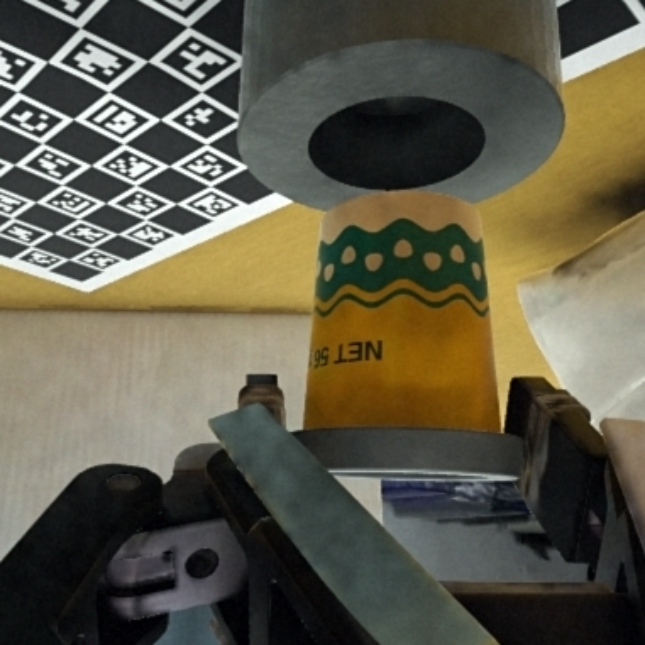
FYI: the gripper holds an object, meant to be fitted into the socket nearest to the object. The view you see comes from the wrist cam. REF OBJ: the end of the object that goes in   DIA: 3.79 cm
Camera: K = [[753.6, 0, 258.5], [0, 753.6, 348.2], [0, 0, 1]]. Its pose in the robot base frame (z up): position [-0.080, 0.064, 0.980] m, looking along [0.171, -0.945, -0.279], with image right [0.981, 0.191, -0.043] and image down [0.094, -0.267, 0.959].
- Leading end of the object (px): (399, 221)
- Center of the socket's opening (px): (394, 148)
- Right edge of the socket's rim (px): (485, 143)
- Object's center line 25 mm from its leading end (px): (399, 329)
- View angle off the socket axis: 59°
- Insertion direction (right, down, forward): [0.04, -0.96, 0.28]
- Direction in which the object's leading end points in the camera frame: [0.03, -0.98, 0.20]
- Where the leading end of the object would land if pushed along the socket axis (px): (398, 162)
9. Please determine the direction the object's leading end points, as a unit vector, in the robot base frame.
[-0.02, 0.08, -1.00]
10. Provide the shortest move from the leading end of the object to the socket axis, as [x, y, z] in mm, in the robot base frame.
[-2.9, 5.3, 0.0]
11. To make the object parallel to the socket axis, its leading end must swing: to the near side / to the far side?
Far side
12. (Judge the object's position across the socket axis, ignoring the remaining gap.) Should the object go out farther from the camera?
No
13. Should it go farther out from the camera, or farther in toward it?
Farther in toward the camera, 6.0 mm.
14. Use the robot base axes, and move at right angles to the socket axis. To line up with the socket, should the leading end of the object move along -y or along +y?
+y
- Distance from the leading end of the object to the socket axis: 6.0 mm
